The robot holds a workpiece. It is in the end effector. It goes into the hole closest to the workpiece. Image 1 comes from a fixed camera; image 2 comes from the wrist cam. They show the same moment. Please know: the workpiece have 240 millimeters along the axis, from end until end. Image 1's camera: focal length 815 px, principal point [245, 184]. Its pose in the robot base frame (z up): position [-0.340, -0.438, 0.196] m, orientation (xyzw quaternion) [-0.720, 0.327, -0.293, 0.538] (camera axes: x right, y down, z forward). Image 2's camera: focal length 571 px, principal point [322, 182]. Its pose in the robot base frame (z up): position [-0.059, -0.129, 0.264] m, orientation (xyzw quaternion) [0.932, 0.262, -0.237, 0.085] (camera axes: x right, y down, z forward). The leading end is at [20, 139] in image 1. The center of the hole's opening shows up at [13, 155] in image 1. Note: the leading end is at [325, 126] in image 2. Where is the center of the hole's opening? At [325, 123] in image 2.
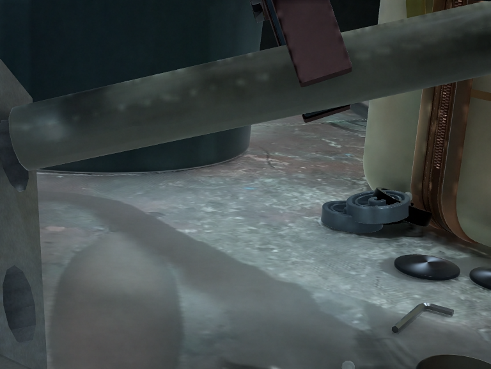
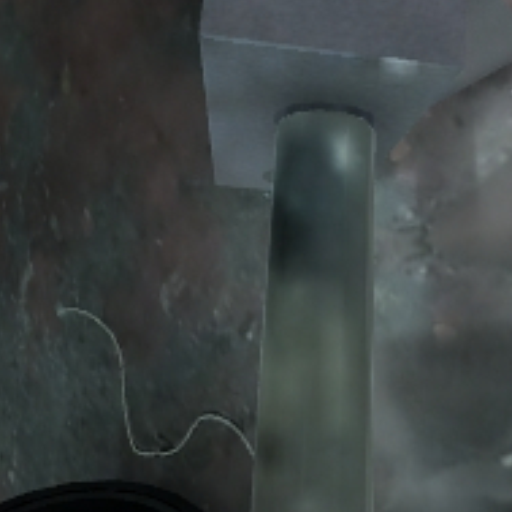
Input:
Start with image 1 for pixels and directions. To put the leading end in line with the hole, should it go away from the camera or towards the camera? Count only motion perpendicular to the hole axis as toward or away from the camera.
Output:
towards
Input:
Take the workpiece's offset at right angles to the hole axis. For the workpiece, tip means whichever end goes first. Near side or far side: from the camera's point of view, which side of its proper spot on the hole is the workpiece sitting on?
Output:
Far side
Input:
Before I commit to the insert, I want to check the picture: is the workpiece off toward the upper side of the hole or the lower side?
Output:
It's off toward the upper side in the picture.
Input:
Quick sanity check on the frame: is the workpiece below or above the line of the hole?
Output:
Above
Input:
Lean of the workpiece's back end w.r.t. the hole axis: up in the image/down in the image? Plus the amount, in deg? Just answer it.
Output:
0 deg
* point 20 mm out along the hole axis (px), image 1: [59, 145]
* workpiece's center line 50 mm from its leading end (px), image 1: [134, 114]
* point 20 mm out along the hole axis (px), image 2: [321, 189]
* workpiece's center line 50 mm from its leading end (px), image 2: [314, 308]
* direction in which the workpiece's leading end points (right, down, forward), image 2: [0.06, -0.96, 0.26]
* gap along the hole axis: 3.5 mm
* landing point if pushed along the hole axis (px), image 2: [326, 114]
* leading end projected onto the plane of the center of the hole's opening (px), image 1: [12, 141]
